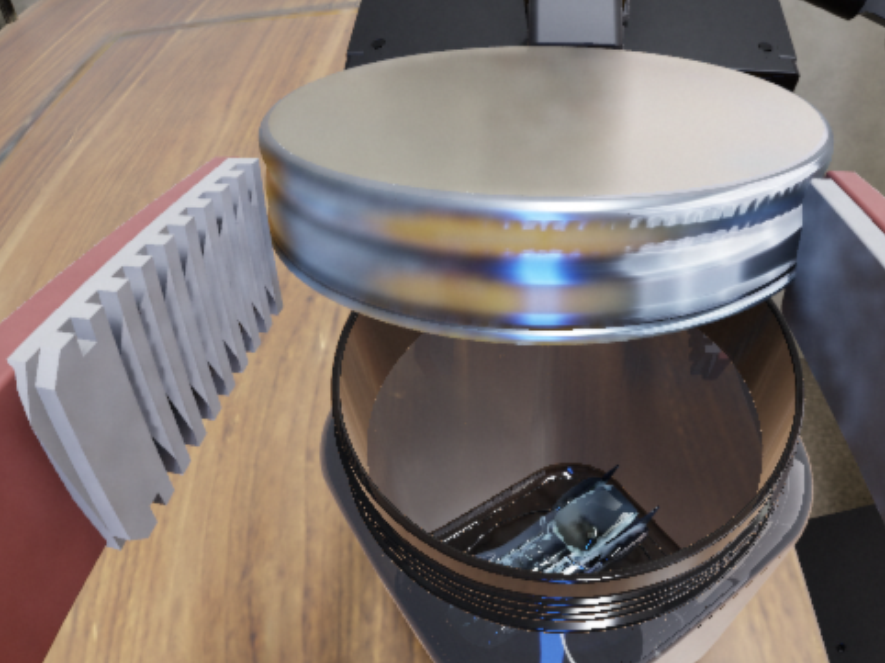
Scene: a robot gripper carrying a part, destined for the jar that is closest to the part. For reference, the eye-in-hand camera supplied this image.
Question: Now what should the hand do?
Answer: Swing the part's rear end 15 deg towards the camera, pivoting on its lower end. Move the part 4 mm right and 15 mm towards the camera. Then slide it straight on.

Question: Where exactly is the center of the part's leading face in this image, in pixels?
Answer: (549, 192)

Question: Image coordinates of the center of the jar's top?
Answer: (569, 352)

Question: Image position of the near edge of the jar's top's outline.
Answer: (566, 585)

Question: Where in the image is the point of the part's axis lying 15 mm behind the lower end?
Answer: (550, 97)

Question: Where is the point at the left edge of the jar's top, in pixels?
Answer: (335, 341)

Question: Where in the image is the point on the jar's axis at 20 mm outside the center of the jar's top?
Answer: (573, 259)

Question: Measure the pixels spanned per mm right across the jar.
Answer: 6.3

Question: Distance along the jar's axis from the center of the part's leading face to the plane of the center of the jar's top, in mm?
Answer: 20 mm

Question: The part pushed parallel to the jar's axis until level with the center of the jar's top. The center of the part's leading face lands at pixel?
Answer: (548, 286)

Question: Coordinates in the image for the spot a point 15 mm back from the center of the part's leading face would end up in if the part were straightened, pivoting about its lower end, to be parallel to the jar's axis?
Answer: (550, 107)
